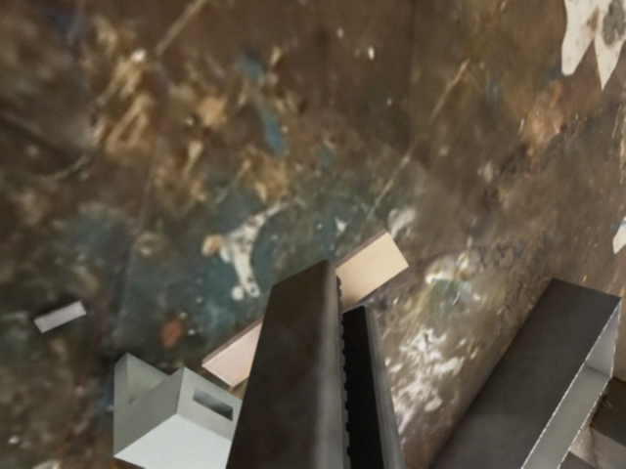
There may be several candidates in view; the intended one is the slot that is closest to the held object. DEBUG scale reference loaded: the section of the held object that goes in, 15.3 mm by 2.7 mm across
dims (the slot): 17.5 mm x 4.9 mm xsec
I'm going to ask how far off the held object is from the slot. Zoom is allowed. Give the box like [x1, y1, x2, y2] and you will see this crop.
[150, 320, 270, 440]
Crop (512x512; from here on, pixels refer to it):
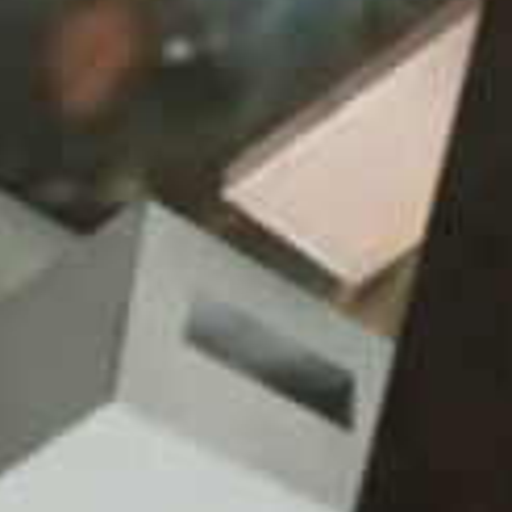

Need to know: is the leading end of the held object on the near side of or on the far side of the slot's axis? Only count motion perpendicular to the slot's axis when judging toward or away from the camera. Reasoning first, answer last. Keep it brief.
Leading end at (289, 229), slot at (273, 359)
Gap along the axis ≈ 3.6 mm
Pushed straight in, it lands at (255, 253)
Its miss has a component of 34.4 px to the far side
Scale that way ≈ 8.4 px/mm
Offset = 34.4 / 8.4 = 4.1 mm
Final answer: Far side
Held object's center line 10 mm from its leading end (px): (385, 161)
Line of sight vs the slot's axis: 54°
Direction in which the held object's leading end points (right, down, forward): [-0.80, 0.59, 0.14]
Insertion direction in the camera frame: [-0.80, 0.59, 0.16]
